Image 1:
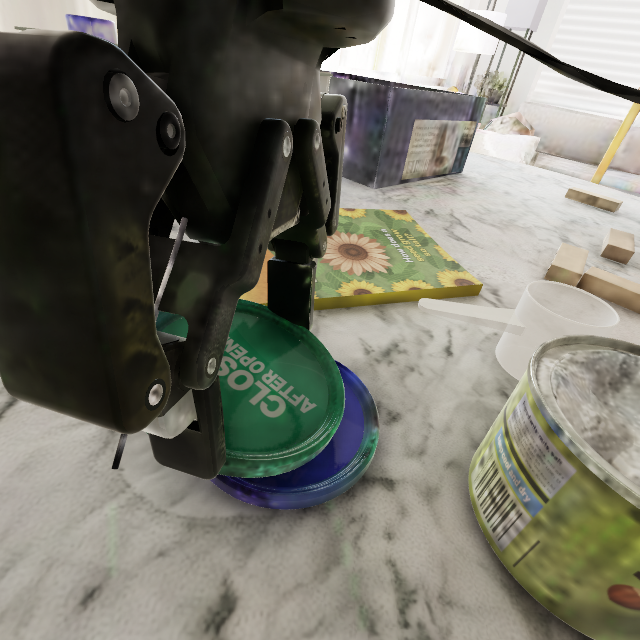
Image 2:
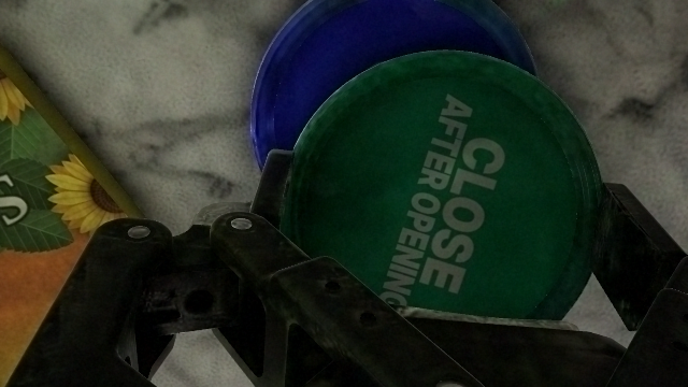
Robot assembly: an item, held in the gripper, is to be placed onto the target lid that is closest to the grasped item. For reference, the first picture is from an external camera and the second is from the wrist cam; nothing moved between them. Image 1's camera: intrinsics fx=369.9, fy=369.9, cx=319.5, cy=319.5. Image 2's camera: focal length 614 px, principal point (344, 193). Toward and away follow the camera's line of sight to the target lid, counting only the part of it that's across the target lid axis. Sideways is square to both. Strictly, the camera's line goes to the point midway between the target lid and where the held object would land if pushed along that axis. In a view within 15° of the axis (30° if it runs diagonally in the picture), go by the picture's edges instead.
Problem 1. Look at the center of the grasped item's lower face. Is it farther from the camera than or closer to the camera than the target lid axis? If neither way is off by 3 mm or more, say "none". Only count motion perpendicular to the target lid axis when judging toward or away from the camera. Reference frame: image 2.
farther

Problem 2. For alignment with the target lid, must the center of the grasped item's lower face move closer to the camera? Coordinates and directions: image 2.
yes

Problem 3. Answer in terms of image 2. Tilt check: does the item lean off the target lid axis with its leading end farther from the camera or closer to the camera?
farther

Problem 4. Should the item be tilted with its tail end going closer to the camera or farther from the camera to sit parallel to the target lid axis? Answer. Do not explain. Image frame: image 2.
farther
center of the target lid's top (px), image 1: (287, 406)
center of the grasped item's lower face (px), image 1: (242, 376)
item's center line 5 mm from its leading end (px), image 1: (246, 368)
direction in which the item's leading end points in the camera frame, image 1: [-0.39, 0.74, 0.55]
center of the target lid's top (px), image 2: (398, 127)
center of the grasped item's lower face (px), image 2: (439, 213)
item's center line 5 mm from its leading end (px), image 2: (442, 216)
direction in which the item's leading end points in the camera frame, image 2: [-0.02, -0.14, 0.99]
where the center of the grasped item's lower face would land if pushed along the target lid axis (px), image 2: (424, 184)
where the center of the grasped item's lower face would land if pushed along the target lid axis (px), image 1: (242, 410)
